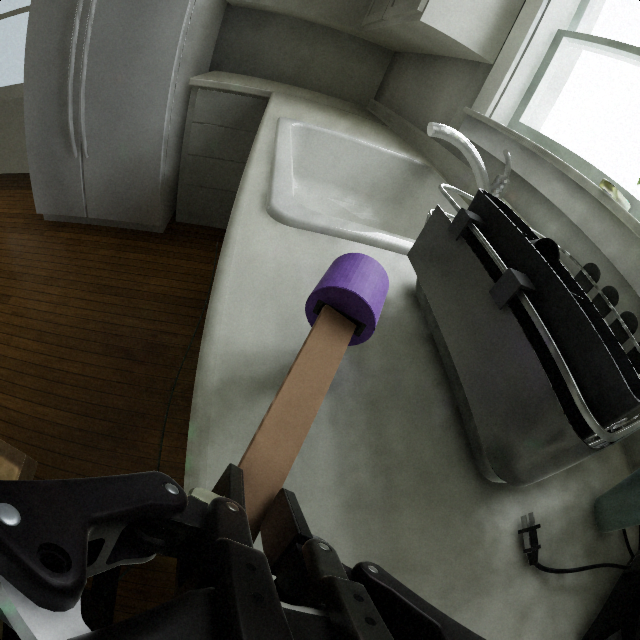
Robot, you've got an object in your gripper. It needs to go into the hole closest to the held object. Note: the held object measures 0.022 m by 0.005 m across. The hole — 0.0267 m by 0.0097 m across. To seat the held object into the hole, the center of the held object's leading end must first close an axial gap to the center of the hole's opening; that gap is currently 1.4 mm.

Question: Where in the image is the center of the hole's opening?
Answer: (339, 318)
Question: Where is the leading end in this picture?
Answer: (339, 316)
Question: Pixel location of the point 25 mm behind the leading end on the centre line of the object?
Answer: (323, 350)
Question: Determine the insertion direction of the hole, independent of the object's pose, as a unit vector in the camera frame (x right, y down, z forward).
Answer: [0.35, -0.60, 0.72]
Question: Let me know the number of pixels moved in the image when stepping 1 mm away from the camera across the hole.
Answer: 1.3
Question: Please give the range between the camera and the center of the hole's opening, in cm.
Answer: 18.3 cm
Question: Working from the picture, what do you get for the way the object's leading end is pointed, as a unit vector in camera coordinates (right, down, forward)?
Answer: [0.39, -0.74, 0.55]
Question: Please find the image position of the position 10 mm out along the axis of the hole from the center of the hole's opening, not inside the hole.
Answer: (333, 329)
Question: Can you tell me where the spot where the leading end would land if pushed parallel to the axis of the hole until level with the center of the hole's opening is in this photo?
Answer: (340, 315)
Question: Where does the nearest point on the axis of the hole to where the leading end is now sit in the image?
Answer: (338, 319)
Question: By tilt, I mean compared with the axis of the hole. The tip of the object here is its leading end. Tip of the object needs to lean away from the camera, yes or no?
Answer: Yes
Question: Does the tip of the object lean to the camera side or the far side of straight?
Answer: It leans to the camera side, by 13°.
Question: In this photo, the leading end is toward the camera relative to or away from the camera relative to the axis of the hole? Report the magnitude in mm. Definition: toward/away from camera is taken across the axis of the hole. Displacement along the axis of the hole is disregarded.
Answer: 2.8 mm toward
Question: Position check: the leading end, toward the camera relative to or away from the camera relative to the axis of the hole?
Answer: Toward
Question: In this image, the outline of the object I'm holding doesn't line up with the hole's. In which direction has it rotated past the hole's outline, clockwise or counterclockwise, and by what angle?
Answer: Clockwise, 14°.
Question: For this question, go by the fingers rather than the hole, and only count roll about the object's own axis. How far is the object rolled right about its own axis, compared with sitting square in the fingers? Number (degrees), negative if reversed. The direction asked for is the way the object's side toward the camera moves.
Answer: 1
